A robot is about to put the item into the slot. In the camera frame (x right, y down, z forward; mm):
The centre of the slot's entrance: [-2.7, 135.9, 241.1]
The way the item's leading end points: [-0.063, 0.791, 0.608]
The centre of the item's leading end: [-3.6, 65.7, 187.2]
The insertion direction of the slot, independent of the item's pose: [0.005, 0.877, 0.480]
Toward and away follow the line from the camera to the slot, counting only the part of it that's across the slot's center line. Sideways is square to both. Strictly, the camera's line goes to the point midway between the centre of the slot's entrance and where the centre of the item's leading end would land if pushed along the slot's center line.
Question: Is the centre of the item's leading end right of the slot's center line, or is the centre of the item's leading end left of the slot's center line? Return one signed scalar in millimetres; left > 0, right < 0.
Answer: 1.0
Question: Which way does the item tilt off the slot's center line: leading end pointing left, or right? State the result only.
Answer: Left
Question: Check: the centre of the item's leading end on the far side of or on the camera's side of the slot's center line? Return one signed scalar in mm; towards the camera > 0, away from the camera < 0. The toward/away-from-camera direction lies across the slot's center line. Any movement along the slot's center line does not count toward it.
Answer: 13.5
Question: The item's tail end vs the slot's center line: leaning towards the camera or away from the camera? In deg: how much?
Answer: Towards, 9°
